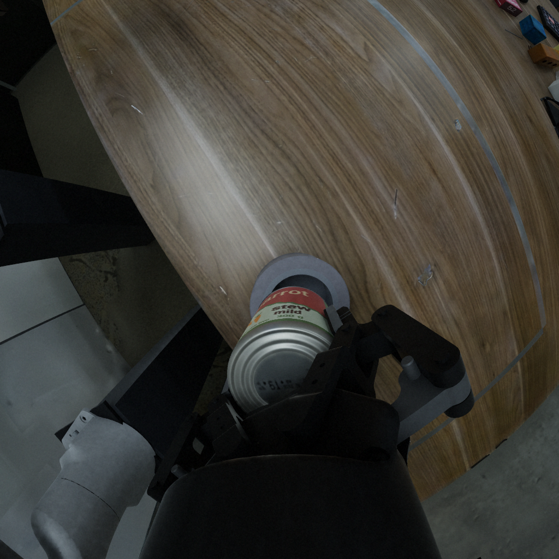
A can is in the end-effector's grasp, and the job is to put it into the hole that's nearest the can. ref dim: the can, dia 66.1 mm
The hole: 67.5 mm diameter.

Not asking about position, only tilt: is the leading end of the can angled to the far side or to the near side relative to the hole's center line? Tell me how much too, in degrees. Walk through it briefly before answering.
Leading end at (294, 323)
50 mm back along its center line: (291, 345)
If it were straight, that would be at (300, 346)
The difference has a component of 3.1 px to the near side
At about 1.33 px/mm, that's 3.1 / 1.33 = 2.3 mm
Its back end leans asin(2.3 / 50) = 3° that way, so its leading end points to the far side
Answer: far side, 3°
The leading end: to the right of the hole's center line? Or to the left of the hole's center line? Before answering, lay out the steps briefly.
Leading end at (294, 323), hole at (300, 307)
Gap along the axis ≈ 48.1 mm
Pushed straight in, it lands at (290, 308)
Its miss has a component of 10.7 px left
Scale that way ≈ 0.98 px/mm
Offset = 10.7 / 0.98 = 10.9 mm
Answer: left
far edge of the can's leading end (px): (305, 356)
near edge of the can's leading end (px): (281, 287)
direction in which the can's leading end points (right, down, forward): [0.08, -0.15, 0.99]
